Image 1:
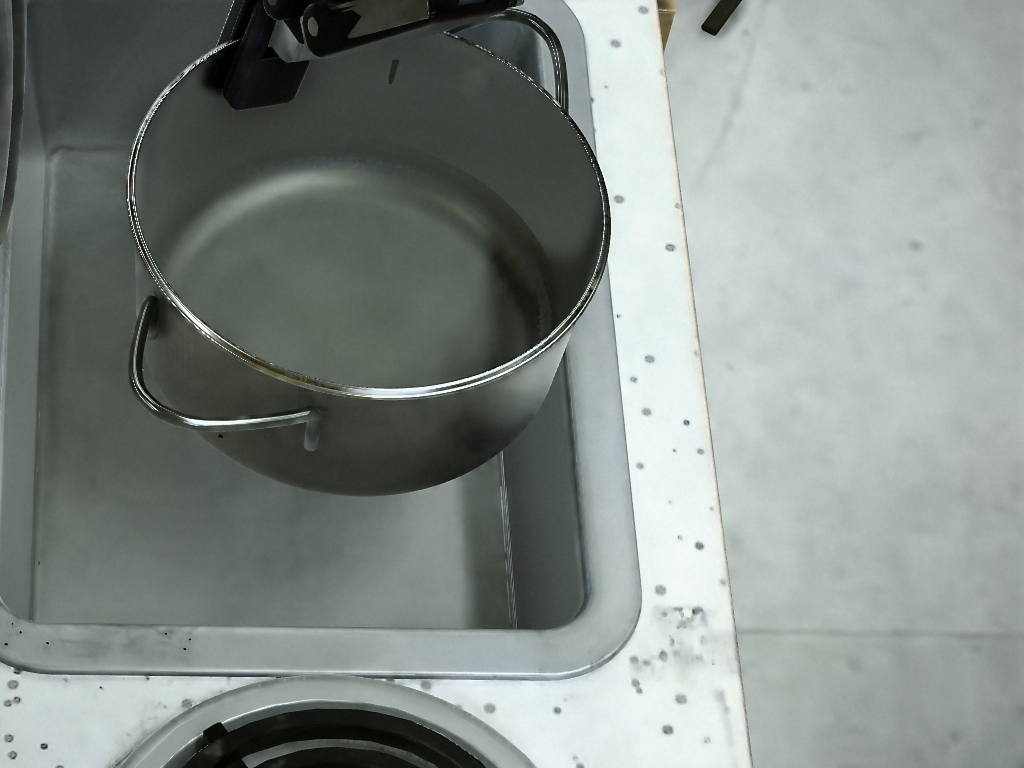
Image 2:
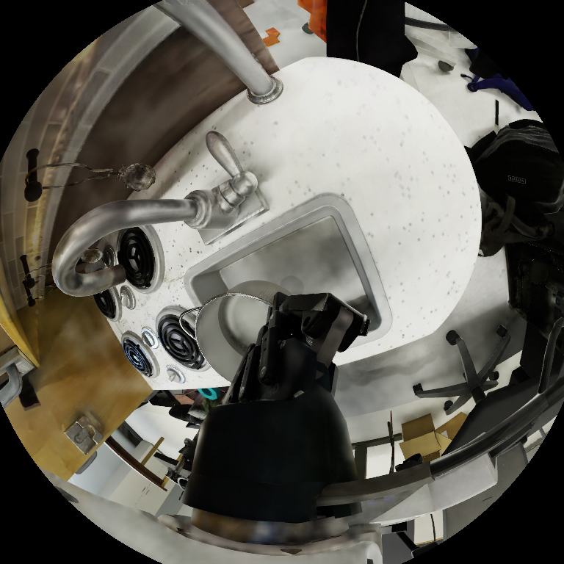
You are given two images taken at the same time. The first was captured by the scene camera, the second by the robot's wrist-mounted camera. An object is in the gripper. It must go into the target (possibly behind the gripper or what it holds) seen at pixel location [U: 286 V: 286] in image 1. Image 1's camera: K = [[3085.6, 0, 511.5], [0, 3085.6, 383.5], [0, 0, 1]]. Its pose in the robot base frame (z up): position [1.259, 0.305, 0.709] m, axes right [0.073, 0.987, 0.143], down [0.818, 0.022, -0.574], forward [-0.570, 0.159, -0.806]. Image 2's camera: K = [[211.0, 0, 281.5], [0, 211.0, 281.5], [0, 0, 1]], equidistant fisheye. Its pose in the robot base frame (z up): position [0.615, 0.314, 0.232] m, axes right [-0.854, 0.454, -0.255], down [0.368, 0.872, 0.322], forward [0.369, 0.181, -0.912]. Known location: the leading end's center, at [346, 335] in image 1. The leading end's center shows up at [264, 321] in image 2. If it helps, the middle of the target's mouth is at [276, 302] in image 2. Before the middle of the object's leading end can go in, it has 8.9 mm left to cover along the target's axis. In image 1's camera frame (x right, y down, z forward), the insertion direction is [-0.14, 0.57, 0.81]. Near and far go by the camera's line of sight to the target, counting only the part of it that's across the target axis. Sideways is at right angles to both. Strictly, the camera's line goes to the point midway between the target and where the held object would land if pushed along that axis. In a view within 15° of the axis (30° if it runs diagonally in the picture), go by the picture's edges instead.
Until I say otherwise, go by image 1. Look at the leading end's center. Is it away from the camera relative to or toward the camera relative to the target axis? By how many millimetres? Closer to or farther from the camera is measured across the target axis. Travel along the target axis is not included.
toward, 20.3 mm
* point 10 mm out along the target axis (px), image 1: [289, 265]
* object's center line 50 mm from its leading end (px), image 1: [366, 225]
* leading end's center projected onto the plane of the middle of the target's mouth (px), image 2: [267, 318]
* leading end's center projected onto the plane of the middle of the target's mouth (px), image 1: [343, 353]
